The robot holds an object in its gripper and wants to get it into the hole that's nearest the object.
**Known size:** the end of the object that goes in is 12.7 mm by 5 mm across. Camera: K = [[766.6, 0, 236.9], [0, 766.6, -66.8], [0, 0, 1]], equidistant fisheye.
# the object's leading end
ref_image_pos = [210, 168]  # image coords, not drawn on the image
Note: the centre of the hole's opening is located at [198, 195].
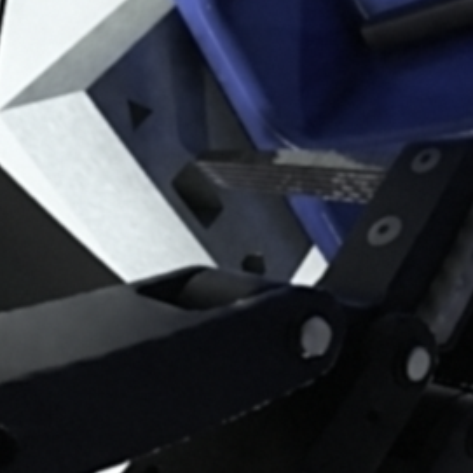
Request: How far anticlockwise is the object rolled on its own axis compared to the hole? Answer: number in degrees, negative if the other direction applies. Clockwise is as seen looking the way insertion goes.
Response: 10
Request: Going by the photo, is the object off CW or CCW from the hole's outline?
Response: It's off 10° CCW.
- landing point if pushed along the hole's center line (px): [193, 170]
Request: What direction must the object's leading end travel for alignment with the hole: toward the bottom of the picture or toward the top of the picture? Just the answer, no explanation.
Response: down
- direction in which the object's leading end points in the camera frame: [-0.57, 0.21, 0.79]
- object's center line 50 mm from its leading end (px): [338, 176]
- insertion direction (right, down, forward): [-0.68, 0.29, 0.67]
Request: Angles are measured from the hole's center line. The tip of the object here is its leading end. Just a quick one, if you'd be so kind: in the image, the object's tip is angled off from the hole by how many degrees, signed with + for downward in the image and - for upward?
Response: -6°
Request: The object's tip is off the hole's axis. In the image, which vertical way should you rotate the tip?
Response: Down
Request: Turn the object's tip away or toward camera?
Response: toward
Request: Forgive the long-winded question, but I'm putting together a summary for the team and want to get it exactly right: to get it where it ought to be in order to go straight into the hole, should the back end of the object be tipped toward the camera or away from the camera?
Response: Away
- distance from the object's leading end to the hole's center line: 7.0 mm
